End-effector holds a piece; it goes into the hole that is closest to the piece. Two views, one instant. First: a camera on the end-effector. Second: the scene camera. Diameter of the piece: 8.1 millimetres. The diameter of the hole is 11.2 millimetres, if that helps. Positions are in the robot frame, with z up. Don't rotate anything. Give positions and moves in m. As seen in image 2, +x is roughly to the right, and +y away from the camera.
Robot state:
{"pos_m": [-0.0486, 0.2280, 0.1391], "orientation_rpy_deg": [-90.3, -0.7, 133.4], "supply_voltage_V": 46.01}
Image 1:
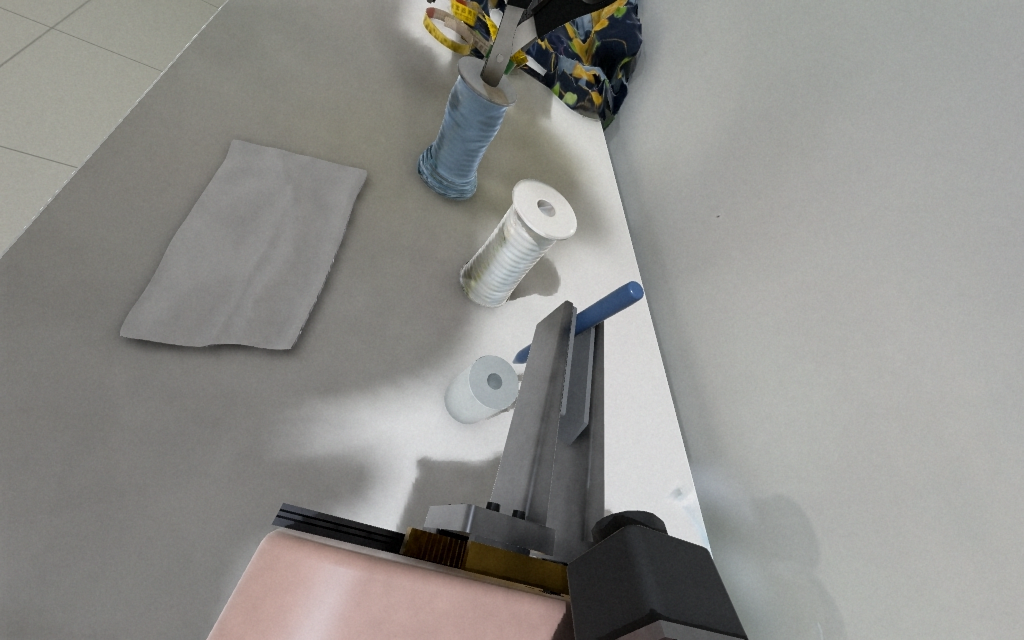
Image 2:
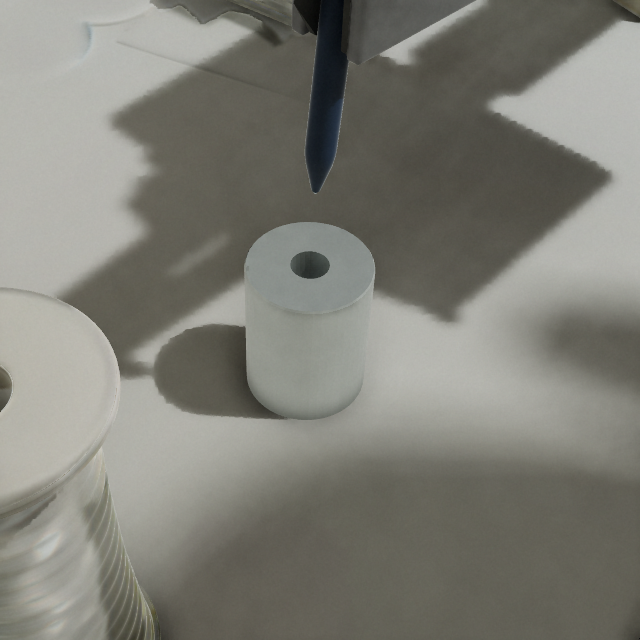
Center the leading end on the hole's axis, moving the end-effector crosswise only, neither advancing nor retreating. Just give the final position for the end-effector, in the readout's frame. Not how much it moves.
[-0.0488, 0.2311, 0.1391]

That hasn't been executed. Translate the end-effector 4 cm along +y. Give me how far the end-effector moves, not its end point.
[0.0000, 0.0400, 0.0000]

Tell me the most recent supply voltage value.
46.01 V
